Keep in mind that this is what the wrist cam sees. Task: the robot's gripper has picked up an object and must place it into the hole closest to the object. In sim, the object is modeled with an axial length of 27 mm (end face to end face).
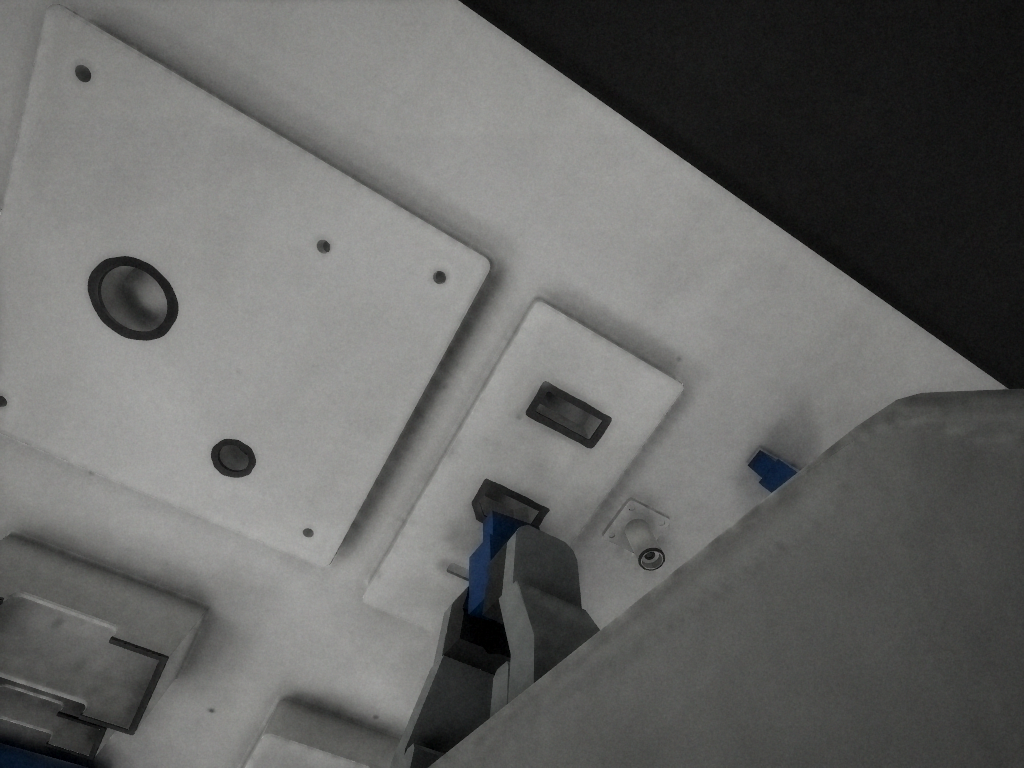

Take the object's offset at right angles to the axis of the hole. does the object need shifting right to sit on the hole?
no

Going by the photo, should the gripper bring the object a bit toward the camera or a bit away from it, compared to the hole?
A bit toward the camera, 3 mm.

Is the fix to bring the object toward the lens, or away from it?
Toward the lens, 3 mm.

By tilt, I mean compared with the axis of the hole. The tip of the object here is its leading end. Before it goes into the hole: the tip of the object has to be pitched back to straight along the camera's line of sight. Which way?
Away from the lens

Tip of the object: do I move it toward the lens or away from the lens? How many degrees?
Away from the lens, 16°
